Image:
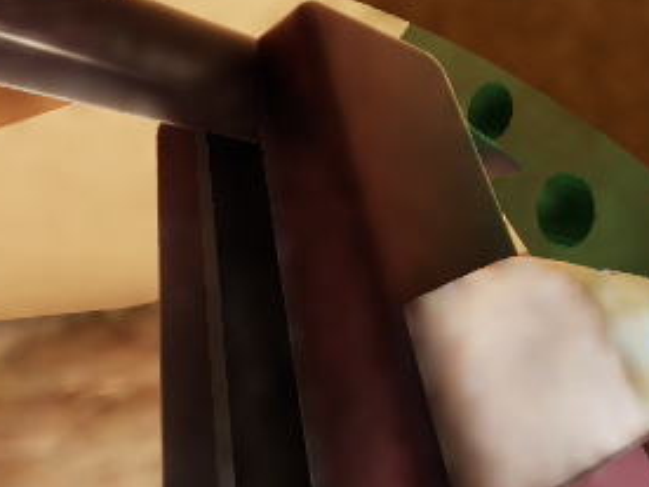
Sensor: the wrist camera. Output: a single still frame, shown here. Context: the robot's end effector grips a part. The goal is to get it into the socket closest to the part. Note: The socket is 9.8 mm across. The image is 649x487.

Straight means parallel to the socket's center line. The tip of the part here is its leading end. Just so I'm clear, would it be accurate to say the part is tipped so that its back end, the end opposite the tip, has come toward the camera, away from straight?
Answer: Yes
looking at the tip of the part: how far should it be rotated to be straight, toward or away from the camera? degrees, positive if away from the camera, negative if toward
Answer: -7°
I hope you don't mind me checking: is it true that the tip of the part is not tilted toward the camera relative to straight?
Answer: Yes
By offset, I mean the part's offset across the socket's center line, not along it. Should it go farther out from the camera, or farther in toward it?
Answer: Farther in toward the camera, 2.7 mm.
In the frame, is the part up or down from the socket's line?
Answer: It's up from the line in the frame.
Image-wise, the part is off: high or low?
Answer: High
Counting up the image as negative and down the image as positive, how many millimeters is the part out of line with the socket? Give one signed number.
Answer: -3.3 mm
